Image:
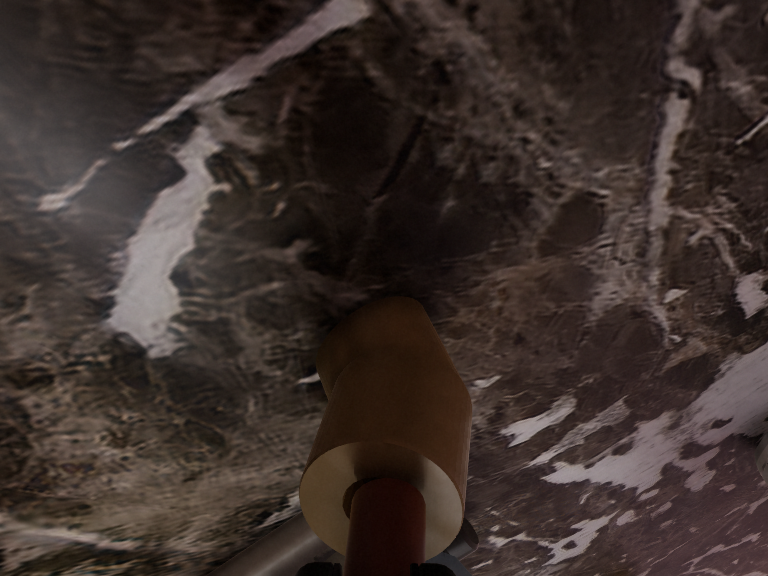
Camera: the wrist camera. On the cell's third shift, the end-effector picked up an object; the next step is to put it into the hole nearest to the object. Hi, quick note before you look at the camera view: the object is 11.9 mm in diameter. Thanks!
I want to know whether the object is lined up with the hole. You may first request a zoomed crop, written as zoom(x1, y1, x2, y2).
zoom(270, 366, 480, 576)
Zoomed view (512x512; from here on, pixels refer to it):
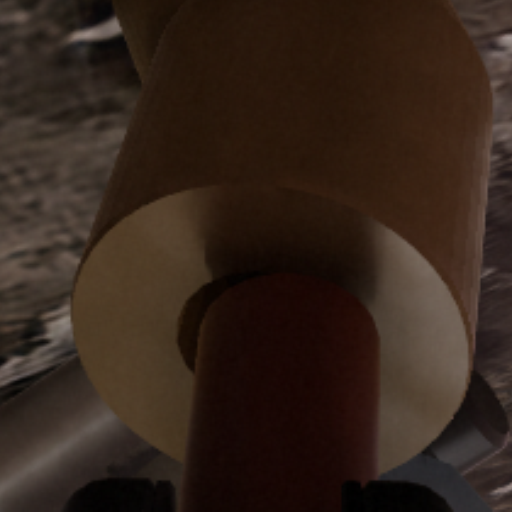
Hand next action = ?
Swing the object's rear end 6 degrees to the left, pivoting on its leading end. Move the object 1.3 mm to the left and 4.4 mm further from the camera. Then slide it straight in.
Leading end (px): [290, 328]
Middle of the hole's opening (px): [267, 343]
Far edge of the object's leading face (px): [276, 393]
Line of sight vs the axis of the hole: 44 degrees
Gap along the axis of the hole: 2.7 mm
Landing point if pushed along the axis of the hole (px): [295, 301]
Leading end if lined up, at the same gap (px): [261, 371]
